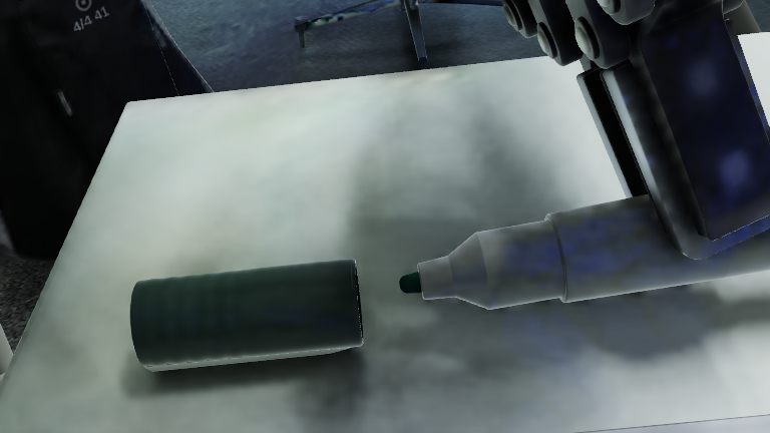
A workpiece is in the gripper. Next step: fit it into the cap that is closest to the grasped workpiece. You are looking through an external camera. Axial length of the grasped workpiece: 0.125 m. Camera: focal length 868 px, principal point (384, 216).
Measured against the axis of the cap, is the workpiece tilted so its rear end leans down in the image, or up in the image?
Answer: Up

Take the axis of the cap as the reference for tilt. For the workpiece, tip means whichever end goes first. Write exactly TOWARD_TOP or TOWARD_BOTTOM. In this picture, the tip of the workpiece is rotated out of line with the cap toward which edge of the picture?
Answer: TOWARD_BOTTOM

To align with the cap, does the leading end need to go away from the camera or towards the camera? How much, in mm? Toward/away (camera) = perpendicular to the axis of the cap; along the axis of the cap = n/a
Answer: Hard to tell from this view: probably between 7 mm towards and 16 mm away. A closer look or another angle would help.

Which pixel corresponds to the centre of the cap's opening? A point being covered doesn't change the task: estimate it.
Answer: (359, 301)

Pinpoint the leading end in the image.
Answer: (399, 285)

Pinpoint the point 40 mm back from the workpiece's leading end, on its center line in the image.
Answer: (606, 249)

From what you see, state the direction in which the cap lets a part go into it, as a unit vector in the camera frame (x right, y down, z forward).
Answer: [-0.99, 0.10, -0.01]

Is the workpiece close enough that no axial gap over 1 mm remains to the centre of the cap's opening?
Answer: No

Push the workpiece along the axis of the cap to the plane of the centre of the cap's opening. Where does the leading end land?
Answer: (357, 289)
